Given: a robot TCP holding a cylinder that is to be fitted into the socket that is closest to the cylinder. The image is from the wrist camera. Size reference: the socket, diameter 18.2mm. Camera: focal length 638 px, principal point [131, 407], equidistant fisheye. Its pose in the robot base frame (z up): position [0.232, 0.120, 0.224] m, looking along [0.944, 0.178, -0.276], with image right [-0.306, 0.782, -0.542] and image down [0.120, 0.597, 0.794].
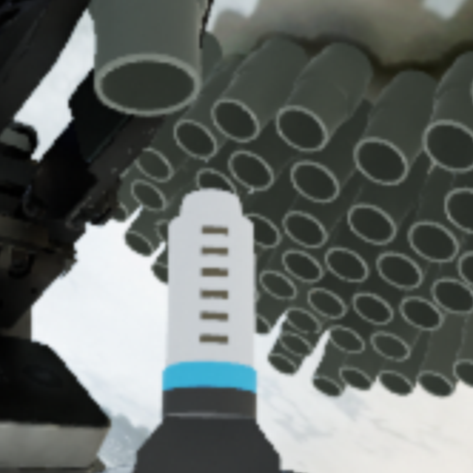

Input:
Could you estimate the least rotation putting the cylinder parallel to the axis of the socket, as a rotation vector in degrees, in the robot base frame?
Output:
[-2, 0, 0]
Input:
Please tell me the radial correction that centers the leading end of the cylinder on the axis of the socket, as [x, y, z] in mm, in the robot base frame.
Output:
[6.6, -7.7, 5.3]
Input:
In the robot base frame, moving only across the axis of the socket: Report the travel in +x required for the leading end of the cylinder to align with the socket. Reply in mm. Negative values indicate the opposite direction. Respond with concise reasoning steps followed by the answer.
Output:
Move right ≈ -11.2 mm, along [-0.38, 0.76, -0.52]
Move away from the camera ≈ 2.6 mm, along [0.92, 0.32, -0.22]
x: -11.2 × -0.38 + 2.6 × 0.92 = 6.6 mm
Answer: 6.6
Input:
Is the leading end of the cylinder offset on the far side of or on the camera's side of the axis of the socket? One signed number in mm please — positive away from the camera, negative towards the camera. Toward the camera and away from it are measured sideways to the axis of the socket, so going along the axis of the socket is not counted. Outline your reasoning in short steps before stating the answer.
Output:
Leading end at [211, 202], socket at [147, 88]
Gap along the axis ≈ 26.8 mm
Pushed straight in, it lands at [205, 80]
Its miss has a component of 7.5 px towards the camera
Scale that way ≈ 2.94 px/mm
Offset = 7.5 / 2.94 = 2.6 mm
Answer: -2.6
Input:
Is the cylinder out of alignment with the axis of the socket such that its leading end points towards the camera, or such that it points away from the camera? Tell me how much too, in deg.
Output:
away, 1°
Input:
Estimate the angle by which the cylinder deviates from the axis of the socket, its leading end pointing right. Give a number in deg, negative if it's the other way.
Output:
2
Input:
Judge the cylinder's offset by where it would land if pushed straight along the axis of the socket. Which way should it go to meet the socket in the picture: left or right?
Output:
Left
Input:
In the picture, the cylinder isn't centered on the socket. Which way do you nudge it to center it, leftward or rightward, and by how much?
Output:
Leftward, 11.2 mm
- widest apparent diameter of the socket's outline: 94 px
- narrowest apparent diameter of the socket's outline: 53 px
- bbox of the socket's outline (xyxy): [100, 60, 194, 113]
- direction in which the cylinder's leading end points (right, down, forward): [0.04, -0.99, 0.13]
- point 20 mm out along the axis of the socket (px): [148, 176]
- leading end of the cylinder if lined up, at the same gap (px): [148, 209]
